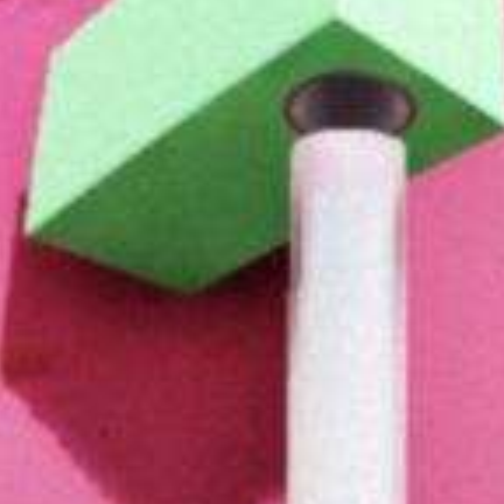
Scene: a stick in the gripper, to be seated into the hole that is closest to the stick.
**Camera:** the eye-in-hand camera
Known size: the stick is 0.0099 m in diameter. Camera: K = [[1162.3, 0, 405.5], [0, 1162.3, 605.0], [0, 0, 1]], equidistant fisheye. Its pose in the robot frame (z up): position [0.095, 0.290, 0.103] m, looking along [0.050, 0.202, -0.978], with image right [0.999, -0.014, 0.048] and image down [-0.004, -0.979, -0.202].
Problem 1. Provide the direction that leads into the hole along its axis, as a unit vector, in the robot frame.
[0.00, 1.00, 0.00]
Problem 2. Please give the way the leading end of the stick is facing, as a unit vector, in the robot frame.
[0.00, 0.97, 0.24]
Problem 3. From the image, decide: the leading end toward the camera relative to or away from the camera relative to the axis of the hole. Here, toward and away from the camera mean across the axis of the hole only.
toward
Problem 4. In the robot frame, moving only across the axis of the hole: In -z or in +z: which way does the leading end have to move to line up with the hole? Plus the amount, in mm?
-z, 1.7 mm
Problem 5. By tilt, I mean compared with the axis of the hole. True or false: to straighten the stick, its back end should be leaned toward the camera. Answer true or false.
true
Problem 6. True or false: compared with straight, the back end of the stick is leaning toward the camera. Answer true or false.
false
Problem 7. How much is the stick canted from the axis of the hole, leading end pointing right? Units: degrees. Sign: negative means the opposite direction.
0
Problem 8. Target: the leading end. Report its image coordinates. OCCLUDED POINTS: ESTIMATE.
(348, 149)
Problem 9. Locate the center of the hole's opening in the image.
(349, 110)
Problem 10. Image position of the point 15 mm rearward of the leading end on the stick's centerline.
(347, 310)
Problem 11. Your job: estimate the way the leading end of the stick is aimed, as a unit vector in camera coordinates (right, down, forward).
[0.00, -1.00, -0.04]
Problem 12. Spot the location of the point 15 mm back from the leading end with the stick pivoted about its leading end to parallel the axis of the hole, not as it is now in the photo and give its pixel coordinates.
(347, 295)
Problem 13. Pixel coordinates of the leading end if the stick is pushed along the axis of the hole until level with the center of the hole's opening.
(349, 99)
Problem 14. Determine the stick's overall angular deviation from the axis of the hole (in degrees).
14°
